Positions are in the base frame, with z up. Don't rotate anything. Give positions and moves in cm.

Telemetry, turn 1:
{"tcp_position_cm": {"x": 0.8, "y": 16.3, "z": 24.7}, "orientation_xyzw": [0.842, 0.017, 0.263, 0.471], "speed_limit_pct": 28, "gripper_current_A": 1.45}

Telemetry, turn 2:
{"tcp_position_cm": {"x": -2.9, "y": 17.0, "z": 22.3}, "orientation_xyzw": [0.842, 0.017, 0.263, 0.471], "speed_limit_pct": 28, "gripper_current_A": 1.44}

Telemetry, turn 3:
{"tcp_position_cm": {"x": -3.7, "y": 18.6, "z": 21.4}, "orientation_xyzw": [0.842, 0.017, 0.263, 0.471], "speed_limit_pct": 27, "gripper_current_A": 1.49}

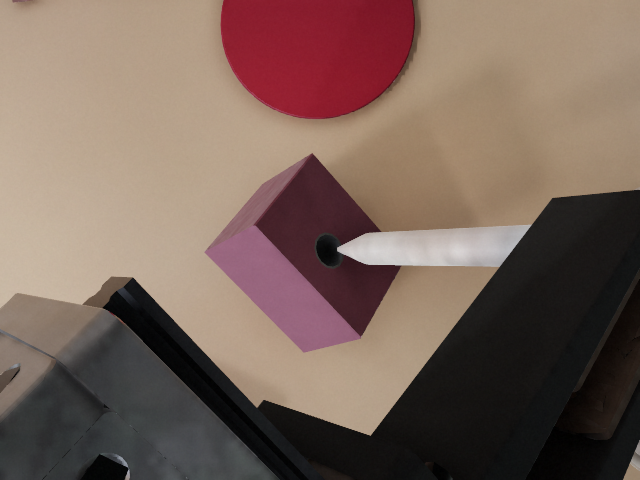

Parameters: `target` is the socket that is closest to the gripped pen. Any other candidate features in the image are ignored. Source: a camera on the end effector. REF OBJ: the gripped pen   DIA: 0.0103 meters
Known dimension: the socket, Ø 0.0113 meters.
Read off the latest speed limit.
27%

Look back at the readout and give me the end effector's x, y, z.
{"x": -3.7, "y": 18.6, "z": 21.4}

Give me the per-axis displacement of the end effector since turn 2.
{"x": -0.8, "y": 1.6, "z": -0.9}
